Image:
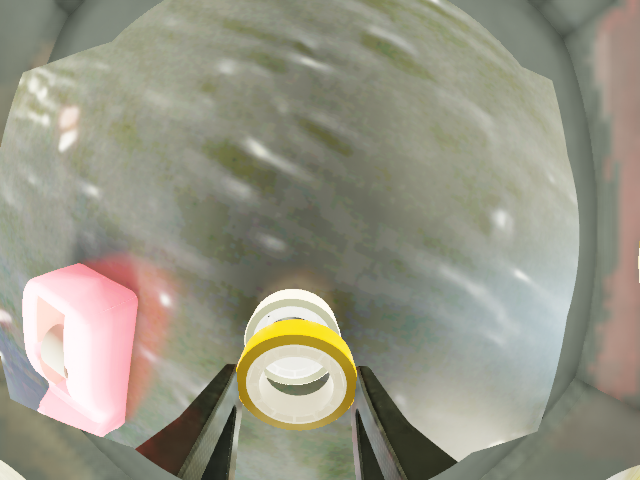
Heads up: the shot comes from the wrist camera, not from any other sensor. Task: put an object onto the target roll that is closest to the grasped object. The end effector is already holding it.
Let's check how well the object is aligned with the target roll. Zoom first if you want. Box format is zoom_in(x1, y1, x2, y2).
zoom_in(220, 260, 440, 480)
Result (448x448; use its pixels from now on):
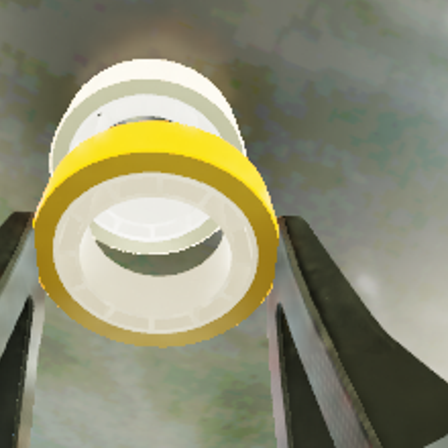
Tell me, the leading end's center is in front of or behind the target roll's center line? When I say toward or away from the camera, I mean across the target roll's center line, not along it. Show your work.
Leading end at (157, 223), target roll at (147, 171)
Gap along the axis ≈ 17.1 mm
Pushed straight on, it lands at (158, 186)
Its miss has a component of 13.7 px away from the viewer
Scale that way ≈ 4.23 px/mm
Offset = 13.7 / 4.23 = 3.2 mm
So: Behind
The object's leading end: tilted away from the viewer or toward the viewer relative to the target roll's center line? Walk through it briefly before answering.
Leading end at (157, 223)
10 mm back along its center line: (155, 253)
If it were straight, that would be at (156, 250)
The difference has a component of 3.3 px away from the viewer
At about 4.84 px/mm, that's 3.3 / 4.84 = 0.7 mm
Its back end leans asin(0.7 / 10) = 4° that way, so its leading end points toward the viewer
So: Toward
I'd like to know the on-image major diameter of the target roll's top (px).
199
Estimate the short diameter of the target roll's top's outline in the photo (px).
177
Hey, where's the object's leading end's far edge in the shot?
(152, 308)
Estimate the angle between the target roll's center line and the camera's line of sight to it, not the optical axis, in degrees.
23
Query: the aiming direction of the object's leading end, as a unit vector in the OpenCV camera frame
[-0.04, -0.11, 0.99]
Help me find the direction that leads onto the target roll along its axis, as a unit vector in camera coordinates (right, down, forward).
[-0.06, -0.05, 1.00]
